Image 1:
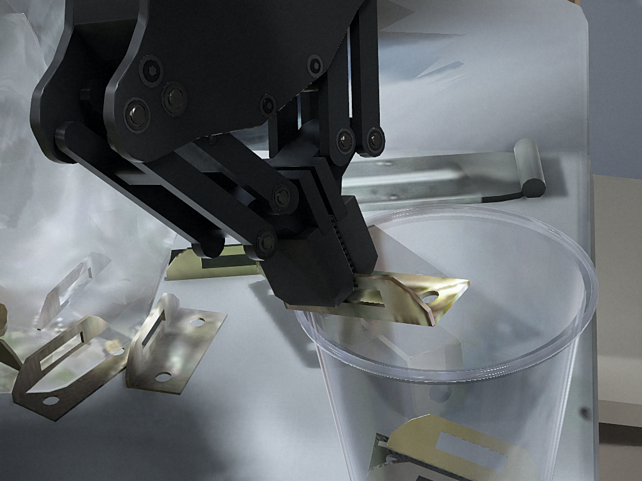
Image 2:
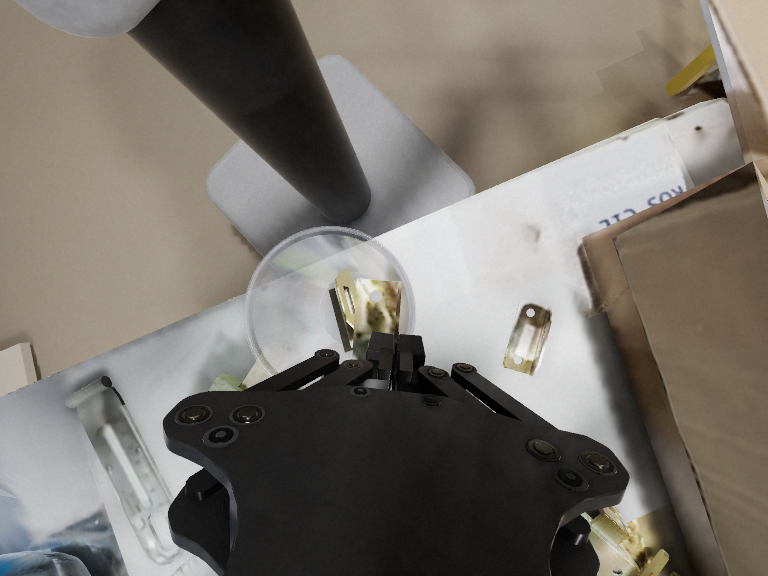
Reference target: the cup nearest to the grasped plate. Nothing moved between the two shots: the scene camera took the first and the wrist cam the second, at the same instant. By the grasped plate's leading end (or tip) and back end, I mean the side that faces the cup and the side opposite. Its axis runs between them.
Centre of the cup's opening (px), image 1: (444, 283)
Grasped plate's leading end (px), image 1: (377, 297)
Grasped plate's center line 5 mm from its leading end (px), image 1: (370, 278)
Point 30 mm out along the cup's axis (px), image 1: (441, 171)
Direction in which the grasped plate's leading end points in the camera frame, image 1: [0.28, 0.84, 0.47]
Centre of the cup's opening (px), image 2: (327, 313)
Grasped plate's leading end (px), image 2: (375, 331)
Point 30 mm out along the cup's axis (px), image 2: (306, 315)
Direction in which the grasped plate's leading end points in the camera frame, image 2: [0.03, -0.18, 0.98]
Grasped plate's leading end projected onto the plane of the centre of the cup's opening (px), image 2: (377, 330)
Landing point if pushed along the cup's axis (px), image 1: (378, 322)
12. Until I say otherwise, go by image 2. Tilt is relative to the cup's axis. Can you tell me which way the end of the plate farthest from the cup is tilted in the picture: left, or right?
Right
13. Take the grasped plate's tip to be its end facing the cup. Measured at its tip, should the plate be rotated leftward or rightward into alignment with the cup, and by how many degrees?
Rightward, 3°
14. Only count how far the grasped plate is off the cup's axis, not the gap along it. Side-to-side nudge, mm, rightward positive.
-20.2 mm
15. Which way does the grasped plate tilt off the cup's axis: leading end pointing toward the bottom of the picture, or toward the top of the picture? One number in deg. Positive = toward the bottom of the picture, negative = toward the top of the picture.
-13
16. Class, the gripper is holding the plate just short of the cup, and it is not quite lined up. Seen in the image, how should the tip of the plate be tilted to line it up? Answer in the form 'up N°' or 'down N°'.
down 13°
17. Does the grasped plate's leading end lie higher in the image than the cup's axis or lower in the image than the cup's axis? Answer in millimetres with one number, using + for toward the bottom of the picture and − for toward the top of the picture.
6.8
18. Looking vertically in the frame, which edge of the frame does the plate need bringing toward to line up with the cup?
The top edge
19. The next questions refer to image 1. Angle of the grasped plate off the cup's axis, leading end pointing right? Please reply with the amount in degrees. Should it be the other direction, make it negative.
13
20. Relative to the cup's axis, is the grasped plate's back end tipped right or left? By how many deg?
Left, 13 deg
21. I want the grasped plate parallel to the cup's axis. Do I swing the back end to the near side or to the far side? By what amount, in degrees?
Near side, 3 deg
